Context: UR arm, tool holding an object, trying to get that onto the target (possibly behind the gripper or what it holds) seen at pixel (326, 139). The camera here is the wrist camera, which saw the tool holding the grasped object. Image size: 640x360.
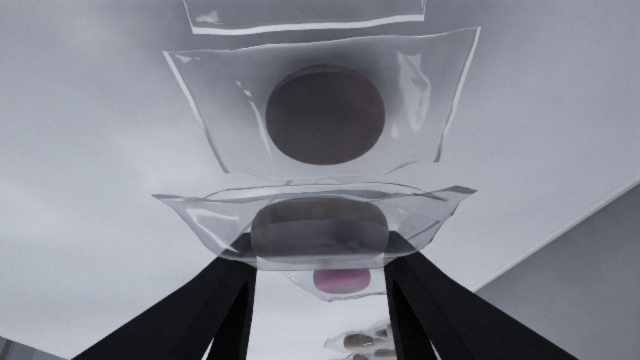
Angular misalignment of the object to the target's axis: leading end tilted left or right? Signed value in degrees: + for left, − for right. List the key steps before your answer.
Leading end at (318, 205)
10 mm back along its center line: (319, 236)
If it were straight, that would be at (319, 234)
The difference has a component of 0.1 px left
At about 3.31 px/mm, that's 0.1 / 3.31 = 0.0 mm
Its tail end leans asin(0.0 / 10) = 0° that way
Answer: 0

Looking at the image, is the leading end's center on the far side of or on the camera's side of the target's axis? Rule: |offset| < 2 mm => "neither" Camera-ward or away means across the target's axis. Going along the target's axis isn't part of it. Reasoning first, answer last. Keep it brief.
Leading end at (318, 205), target at (326, 139)
Gap along the axis ≈ 22.0 mm
Pushed straight on, it lands at (317, 150)
Its miss has a component of 10.7 px away from the camera
Scale that way ≈ 1.87 px/mm
Offset = 10.7 / 1.87 = 5.7 mm
Answer: Far side

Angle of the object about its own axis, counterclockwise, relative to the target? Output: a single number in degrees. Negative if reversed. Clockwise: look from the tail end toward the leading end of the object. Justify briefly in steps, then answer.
Across its leading end, its midline runs from (238, 207) to (399, 202)
Matched to the target, that would run from (239, 208) to (399, 202)
So it's rolled about 2° clockwise
Answer: -2

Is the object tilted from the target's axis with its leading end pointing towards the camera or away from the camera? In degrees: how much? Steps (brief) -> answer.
If it were straight, the object would be seen about 60° from end-on
It's seen about 76° from end-on
Its tail end leans 76 - 60 = 16° away from the camera, so its leading end points towards the camera
Answer: 16 degrees towards

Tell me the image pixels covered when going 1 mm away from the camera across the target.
1.9

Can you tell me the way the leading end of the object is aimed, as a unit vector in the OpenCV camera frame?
[-0.02, -0.95, 0.32]
